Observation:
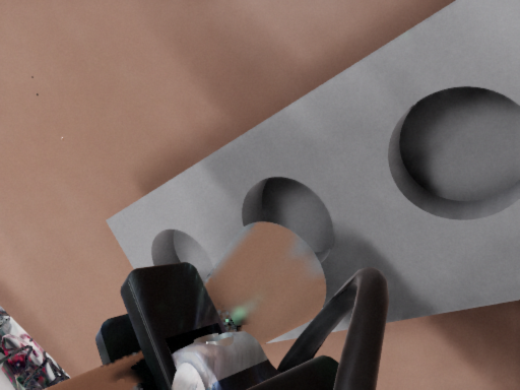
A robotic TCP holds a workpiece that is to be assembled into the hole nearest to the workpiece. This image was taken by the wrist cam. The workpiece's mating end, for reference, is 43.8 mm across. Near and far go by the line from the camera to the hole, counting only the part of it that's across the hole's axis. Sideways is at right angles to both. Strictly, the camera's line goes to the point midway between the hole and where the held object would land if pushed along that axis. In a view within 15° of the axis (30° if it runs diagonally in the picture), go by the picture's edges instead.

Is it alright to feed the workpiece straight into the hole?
Not yet. Tilt the workpiece's tail end 3 degrees toward the bottom of the picture, pivoting on its leading end. Move the workpiece 11.4 mm toward the top of the picture. Then guide it straight in.
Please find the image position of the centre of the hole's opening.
(285, 225)
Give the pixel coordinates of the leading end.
(274, 274)
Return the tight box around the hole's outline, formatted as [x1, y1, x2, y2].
[242, 177, 333, 271]
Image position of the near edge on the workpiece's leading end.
(308, 243)
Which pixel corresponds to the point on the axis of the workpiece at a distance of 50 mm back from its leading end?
(186, 352)
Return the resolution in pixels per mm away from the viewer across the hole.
1.8
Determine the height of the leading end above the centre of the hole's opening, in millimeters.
27.7 mm
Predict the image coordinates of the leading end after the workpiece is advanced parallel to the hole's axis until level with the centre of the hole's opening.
(303, 243)
